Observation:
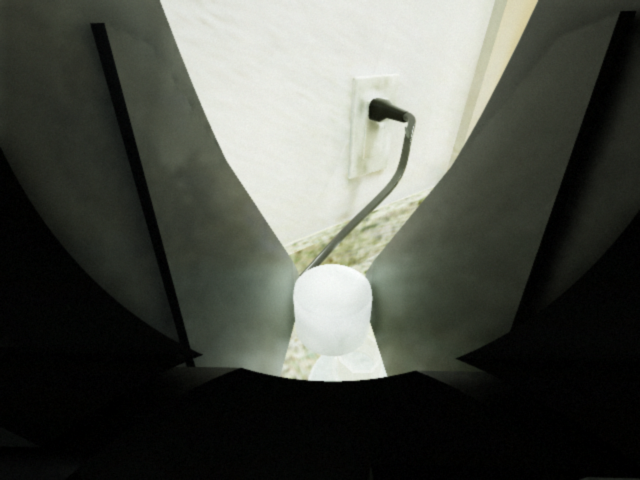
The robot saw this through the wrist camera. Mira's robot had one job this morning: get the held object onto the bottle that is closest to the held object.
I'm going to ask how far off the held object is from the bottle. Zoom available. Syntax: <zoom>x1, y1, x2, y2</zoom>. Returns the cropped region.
<zoom>220, 240, 420, 440</zoom>
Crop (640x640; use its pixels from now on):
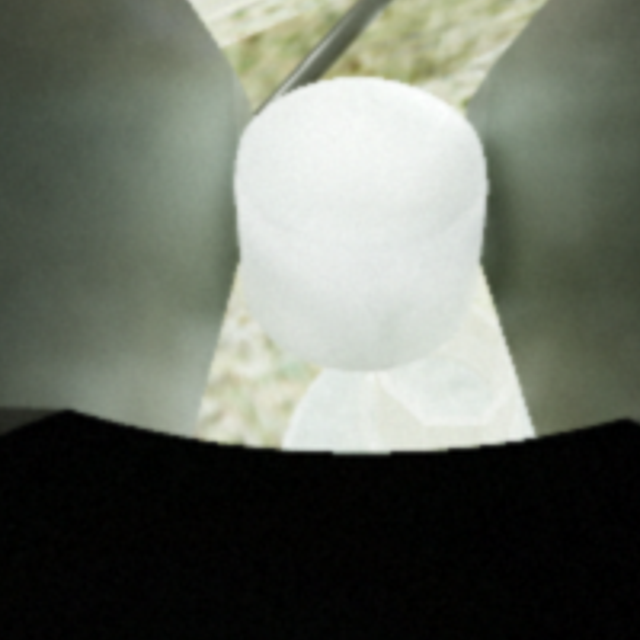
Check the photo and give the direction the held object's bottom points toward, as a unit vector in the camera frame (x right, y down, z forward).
[0.01, 0.85, 0.53]
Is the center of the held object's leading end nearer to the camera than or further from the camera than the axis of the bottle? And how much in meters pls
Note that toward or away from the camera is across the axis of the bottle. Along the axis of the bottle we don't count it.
nearer, 0.0122 m
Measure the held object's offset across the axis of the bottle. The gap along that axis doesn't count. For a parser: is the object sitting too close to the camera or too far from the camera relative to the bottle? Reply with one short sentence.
It is too close to the camera.
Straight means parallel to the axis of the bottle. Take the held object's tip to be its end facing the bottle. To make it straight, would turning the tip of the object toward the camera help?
No
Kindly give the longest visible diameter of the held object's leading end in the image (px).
236 px
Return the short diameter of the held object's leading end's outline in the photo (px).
191 px
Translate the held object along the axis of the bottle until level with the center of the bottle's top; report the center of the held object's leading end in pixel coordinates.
(356,419)
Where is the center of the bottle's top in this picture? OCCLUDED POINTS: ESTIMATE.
(446,356)
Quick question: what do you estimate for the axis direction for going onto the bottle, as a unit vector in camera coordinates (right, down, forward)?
[0.02, 0.81, 0.59]
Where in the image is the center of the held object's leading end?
(358,266)
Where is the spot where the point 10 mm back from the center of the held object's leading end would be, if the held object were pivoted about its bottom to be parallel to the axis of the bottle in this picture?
(359,213)
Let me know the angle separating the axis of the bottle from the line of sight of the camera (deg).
31°
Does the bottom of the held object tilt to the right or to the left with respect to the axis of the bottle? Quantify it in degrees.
0°
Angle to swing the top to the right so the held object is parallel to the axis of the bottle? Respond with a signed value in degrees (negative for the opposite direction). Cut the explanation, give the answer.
0
